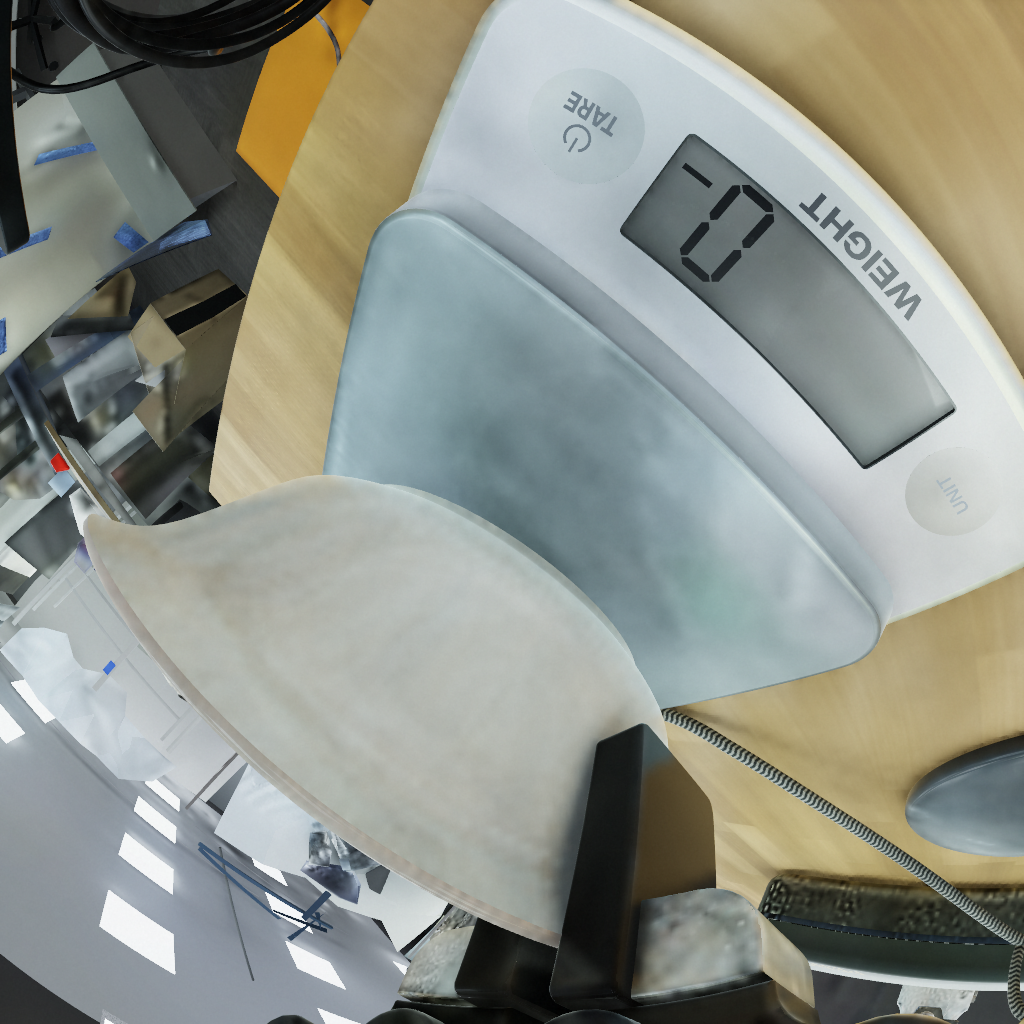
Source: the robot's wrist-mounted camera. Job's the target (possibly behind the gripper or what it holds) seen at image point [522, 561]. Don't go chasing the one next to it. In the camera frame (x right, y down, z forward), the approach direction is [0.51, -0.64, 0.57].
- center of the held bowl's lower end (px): (488, 603)
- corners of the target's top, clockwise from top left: (383, 177), (907, 651), (582, 723), (316, 504)
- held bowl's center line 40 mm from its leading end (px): (393, 733)
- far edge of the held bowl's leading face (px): (466, 634)
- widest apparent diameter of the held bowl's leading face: 333 px
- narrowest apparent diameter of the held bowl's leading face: 108 px
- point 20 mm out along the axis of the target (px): (485, 612)
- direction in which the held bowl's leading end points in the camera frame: [0.54, -0.70, 0.46]
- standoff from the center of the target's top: 21.9 mm
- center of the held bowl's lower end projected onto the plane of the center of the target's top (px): (531, 545)
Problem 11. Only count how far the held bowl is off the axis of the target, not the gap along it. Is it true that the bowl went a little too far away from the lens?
No
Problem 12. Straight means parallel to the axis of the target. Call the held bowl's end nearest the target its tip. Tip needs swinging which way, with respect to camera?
Away from the camera.
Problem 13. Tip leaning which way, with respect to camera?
Toward the camera.
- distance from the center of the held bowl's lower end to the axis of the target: 9.4 mm
